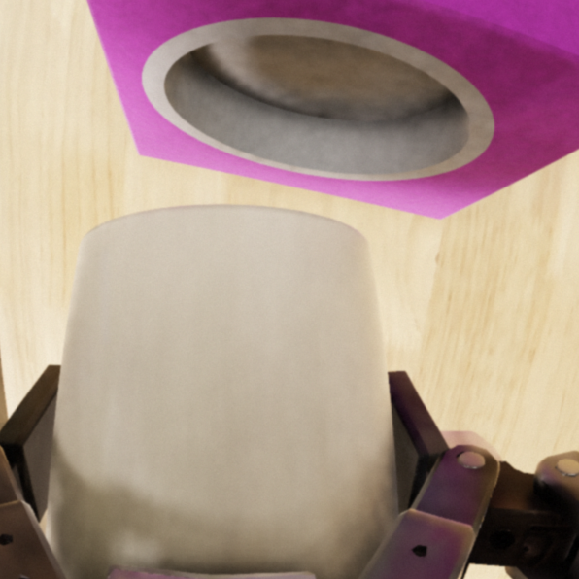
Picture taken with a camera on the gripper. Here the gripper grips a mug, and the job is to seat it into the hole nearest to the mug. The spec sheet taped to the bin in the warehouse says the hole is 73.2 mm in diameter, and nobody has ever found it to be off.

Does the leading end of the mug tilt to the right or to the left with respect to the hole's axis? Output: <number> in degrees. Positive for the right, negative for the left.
-11.0
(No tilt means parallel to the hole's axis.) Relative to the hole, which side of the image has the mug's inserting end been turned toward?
Left
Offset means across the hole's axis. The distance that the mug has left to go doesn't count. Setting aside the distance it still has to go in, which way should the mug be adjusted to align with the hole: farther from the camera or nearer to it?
Nearer
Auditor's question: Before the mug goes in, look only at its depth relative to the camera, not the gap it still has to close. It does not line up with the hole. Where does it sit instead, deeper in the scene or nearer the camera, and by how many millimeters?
Deeper in the scene, 9.1 mm
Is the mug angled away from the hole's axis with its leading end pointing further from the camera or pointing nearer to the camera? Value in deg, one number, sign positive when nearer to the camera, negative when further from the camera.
-6.6
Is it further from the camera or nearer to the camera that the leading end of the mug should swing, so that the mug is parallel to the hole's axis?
Nearer
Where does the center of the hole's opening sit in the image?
(315, 120)
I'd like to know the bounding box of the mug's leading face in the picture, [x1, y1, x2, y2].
[80, 201, 369, 282]
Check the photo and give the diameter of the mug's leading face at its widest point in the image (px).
289
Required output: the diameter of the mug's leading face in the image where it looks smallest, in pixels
81
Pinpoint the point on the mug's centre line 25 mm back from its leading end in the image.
(224, 357)
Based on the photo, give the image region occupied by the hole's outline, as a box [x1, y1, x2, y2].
[164, 35, 470, 174]
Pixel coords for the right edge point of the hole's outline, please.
(459, 151)
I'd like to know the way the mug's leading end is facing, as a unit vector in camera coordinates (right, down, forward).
[0.00, -0.95, 0.32]
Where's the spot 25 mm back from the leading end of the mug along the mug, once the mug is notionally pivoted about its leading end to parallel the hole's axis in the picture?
(204, 355)
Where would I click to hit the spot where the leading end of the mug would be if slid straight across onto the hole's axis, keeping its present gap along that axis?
(291, 258)
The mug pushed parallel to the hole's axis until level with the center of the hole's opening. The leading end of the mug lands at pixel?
(251, 123)
